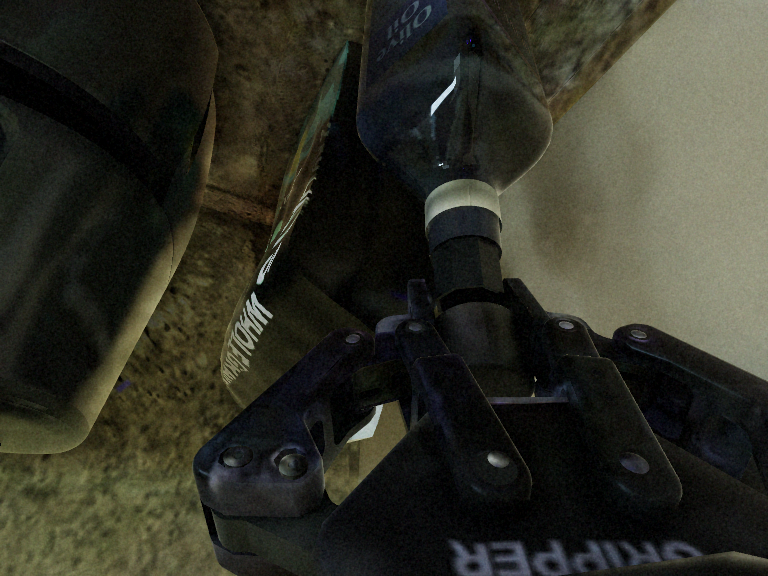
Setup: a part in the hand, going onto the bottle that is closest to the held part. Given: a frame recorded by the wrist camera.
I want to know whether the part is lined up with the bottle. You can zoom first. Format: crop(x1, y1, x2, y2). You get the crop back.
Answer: crop(370, 260, 540, 430)
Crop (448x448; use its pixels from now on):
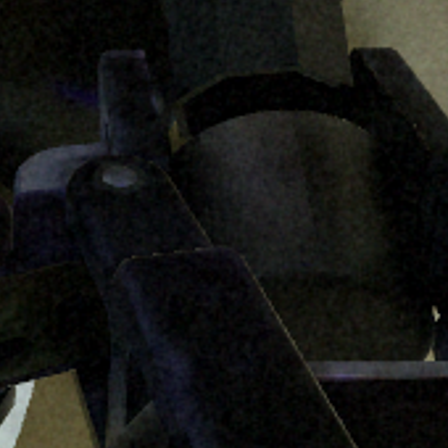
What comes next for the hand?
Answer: Tilt the part's back end 4 degrees to the left and 15 degrees away from the viewer, pivoting on its leading end. Then slide it straight on.
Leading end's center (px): (271, 191)
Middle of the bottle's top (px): (263, 113)
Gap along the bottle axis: 12.6 mm
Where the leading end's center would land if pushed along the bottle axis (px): (263, 110)
